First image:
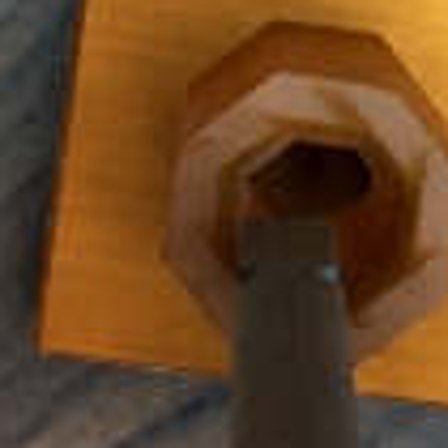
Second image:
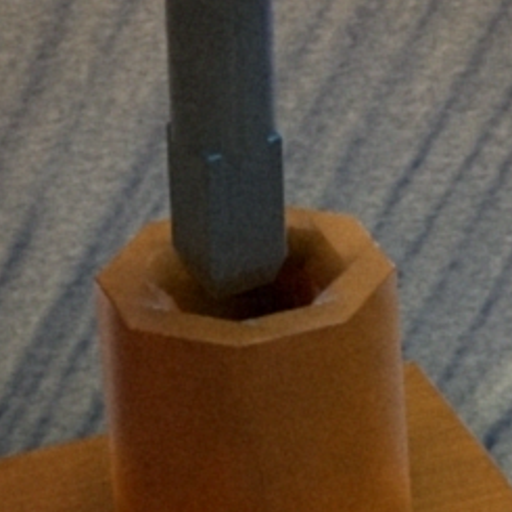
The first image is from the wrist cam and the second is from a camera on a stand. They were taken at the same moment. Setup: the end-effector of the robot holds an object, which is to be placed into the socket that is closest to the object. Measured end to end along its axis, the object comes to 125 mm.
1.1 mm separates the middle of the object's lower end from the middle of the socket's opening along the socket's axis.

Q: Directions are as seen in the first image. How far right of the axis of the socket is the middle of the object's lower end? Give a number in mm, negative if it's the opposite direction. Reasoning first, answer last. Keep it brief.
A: Leading end at (287, 249), socket at (315, 221)
Gap along the axis ≈ 1.1 mm
Pushed straight in, it lands at (286, 246)
Its miss has a component of 28.9 px left
Scale that way ≈ 11.28 px/mm
Offset = 28.9 / 11.28 = 2.6 mm
Final answer: -2.6
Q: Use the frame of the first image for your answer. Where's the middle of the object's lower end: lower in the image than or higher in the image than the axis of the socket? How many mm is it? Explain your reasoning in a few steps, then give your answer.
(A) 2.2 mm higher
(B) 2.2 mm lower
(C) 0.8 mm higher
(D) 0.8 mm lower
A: Leading end at (287, 249), socket at (315, 221)
Gap along the axis ≈ 1.1 mm
Pushed straight in, it lands at (286, 246)
Its miss has a component of 24.3 px down in the image
Scale that way ≈ 11.01 px/mm
Offset = 24.3 / 11.01 = 2.2 mm
Final answer: B
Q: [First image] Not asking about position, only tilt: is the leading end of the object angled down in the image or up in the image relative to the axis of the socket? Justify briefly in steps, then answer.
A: Leading end at (287, 249)
30 mm back along its center line: (292, 381)
If it were straight, that would be at (292, 356)
The difference has a component of 25.6 px down in the image
At about 12.93 px/mm, that's 25.6 / 12.93 = 2.0 mm
Its rear end leans asin(2.0 / 30) = 4° that way, so its leading end points up in the image
Final answer: Up
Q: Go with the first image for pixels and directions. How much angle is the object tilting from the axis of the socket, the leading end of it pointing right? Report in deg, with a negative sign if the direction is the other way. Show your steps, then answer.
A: Leading end at (287, 249)
30 mm back along its center line: (292, 381)
If it were straight, that would be at (292, 356)
The difference has a component of 0.5 px right
At about 13.35 px/mm, that's 0.5 / 13.35 = 0.0 mm
Its rear end leans asin(0.0 / 30) = 0° that way
Final answer: 0
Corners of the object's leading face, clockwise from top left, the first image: (246, 213), (325, 210), (327, 286), (248, 288)
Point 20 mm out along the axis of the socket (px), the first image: (322, 285)
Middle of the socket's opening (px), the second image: (244, 270)
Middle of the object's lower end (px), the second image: (230, 277)
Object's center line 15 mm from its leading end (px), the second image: (224, 137)
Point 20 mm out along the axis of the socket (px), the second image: (229, 78)
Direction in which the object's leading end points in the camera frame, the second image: [0.04, 0.83, 0.56]
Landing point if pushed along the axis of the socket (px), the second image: (231, 288)
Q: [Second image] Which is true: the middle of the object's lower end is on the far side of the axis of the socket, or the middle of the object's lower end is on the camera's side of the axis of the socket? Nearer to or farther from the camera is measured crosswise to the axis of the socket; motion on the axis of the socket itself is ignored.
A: Camera's side
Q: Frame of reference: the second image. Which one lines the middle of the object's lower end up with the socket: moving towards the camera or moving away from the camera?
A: Away
